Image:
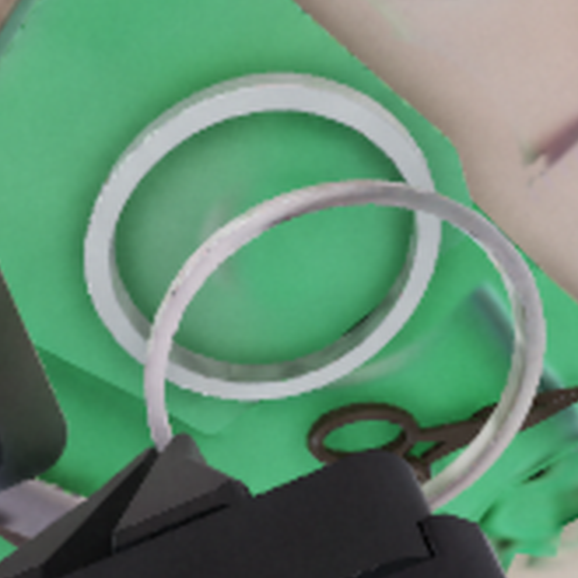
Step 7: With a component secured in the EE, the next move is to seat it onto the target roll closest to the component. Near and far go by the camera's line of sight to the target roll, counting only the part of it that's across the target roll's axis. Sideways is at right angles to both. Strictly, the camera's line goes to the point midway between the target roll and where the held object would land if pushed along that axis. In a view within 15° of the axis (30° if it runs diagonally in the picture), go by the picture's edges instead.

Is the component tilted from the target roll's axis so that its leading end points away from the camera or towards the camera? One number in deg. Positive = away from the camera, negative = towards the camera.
+10
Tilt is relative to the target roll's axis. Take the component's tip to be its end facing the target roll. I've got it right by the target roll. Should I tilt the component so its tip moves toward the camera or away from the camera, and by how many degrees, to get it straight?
Tip toward the camera, 10°
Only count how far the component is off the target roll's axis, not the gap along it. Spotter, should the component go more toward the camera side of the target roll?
Yes
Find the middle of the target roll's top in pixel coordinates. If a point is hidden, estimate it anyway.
(265, 259)
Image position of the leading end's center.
(338, 373)
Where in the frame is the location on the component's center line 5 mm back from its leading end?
(343, 384)
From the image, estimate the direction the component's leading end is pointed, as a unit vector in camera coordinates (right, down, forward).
[-0.05, -0.42, 0.90]
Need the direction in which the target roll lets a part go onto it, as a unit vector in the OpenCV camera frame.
[-0.13, -0.55, 0.83]
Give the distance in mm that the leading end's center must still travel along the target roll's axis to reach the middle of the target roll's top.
39.0 mm
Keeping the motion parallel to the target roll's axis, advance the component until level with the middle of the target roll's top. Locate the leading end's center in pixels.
(297, 282)
